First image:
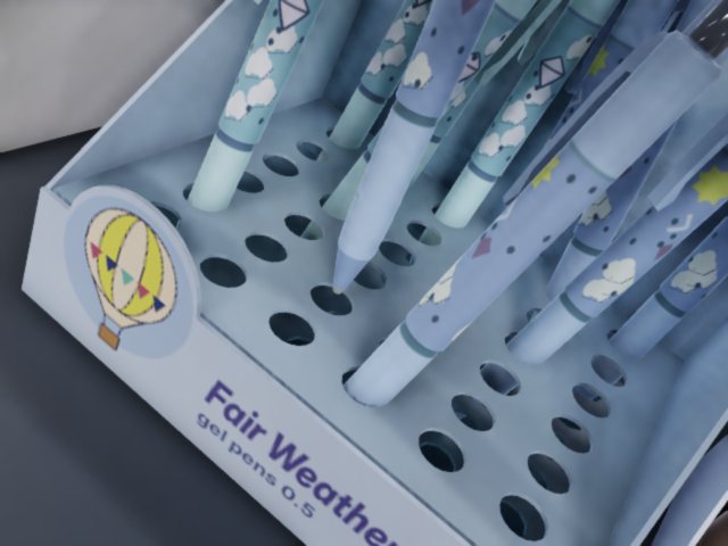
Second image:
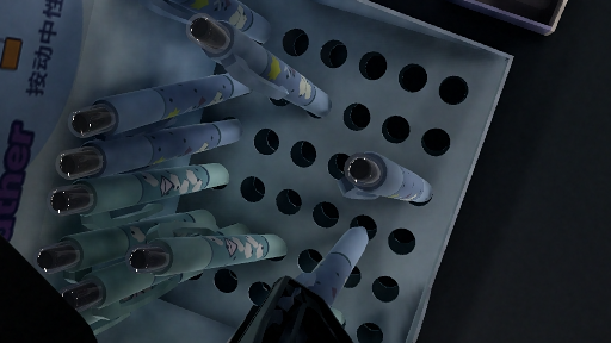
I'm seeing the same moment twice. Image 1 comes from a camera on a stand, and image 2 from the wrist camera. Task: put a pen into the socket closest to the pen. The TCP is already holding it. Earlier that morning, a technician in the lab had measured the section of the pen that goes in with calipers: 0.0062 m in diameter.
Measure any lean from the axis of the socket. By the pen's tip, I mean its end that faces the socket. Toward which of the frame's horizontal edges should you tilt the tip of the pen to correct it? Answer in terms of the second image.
Toward the bottom edge

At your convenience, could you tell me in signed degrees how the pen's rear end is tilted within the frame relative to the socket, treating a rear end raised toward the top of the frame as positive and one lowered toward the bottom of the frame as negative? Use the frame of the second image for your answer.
-2°

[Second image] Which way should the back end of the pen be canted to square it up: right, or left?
It should be canted right.

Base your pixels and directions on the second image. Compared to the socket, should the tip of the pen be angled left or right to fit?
Left.

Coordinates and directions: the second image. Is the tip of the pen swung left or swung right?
It's swung right.
